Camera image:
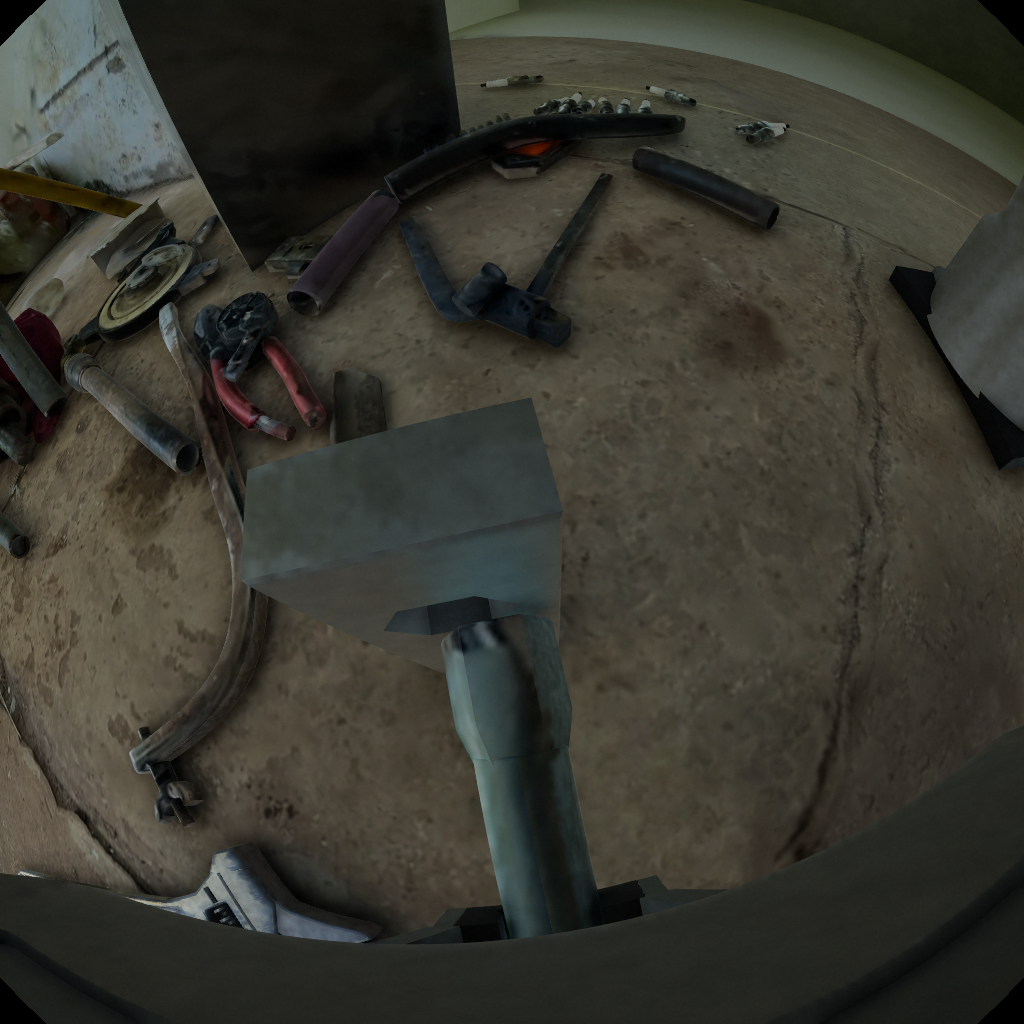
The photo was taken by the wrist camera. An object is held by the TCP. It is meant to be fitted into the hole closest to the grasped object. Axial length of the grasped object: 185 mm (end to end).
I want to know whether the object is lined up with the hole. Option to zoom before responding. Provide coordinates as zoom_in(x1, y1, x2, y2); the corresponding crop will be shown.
zoom_in(190, 504, 710, 1024)
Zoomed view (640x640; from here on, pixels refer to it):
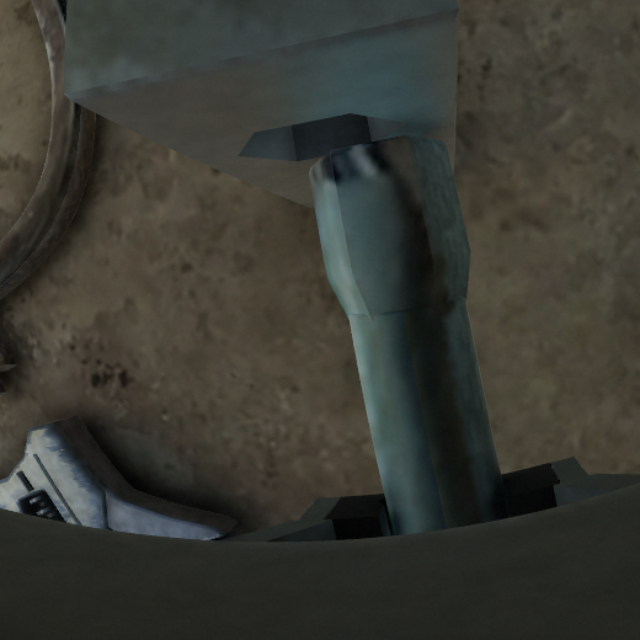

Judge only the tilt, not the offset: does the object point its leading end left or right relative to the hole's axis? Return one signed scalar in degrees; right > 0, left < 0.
1

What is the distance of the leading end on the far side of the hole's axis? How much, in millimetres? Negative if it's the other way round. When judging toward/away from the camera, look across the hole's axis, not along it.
11

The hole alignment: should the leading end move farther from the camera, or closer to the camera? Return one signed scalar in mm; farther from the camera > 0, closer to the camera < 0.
-11
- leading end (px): [375, 153]
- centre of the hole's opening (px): [320, 140]
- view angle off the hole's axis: 76°
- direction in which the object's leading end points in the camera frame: [-0.18, -0.89, 0.42]
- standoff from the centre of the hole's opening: 2 mm
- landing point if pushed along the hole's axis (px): [374, 144]
